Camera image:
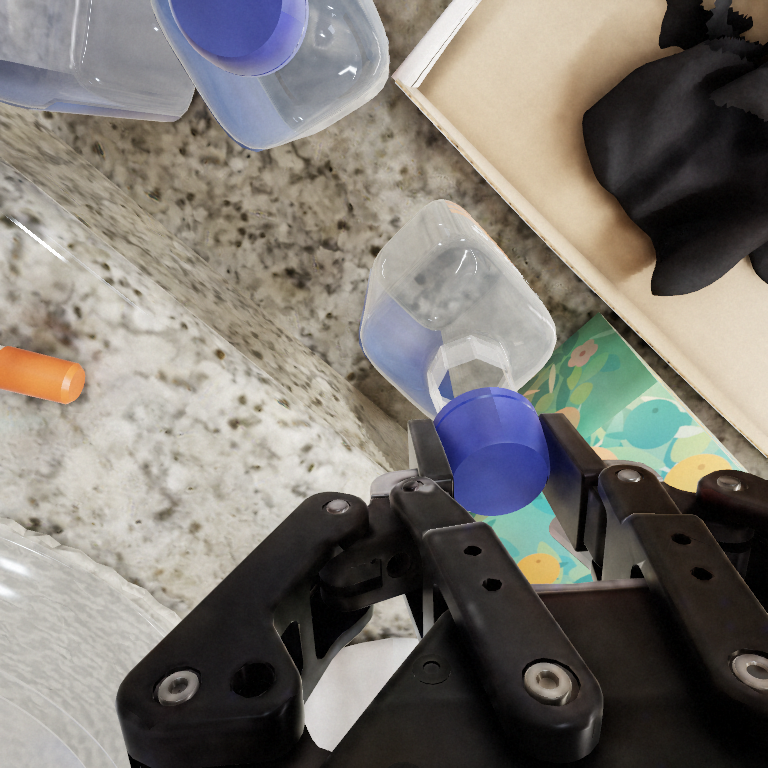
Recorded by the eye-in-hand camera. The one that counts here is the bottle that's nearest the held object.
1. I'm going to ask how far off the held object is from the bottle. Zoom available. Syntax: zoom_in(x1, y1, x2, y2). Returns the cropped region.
zoom_in(340, 270, 570, 500)
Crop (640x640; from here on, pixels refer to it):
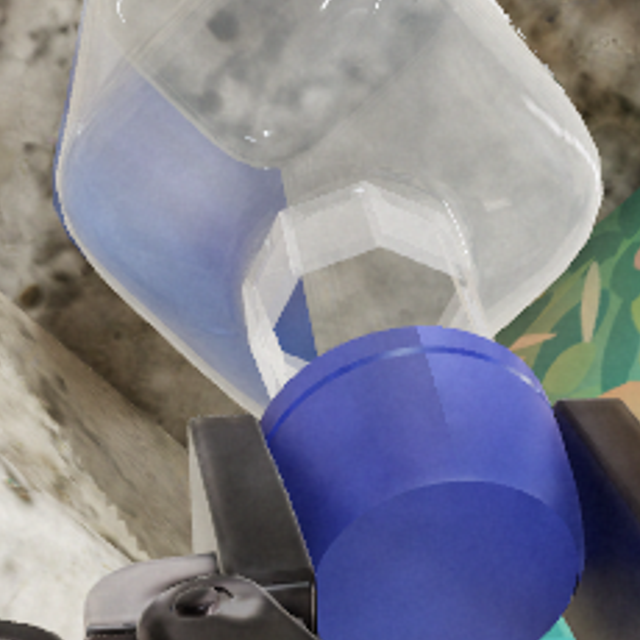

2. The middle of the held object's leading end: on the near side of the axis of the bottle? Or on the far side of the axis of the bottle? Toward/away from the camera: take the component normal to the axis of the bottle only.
Far side

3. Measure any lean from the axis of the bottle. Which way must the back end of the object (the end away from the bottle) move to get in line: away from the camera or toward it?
Toward it

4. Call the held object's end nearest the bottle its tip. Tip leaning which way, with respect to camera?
Toward the camera.

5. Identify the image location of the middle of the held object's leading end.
(398, 448)

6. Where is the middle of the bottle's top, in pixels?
(372, 348)

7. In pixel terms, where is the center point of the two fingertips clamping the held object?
(403, 498)

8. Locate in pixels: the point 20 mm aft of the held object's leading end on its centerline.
(441, 575)

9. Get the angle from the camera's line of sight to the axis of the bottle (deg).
25°

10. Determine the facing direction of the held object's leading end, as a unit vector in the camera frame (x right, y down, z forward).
[-0.06, -0.53, 0.85]

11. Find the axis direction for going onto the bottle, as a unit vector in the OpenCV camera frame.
[0.02, -0.39, 0.92]

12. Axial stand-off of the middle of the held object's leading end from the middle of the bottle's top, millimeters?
7.0 mm

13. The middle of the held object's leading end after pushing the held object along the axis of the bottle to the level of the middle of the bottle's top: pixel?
(390, 418)

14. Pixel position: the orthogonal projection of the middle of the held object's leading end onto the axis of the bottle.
(381, 376)

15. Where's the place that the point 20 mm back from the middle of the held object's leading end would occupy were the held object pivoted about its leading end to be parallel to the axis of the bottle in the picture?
(428, 548)
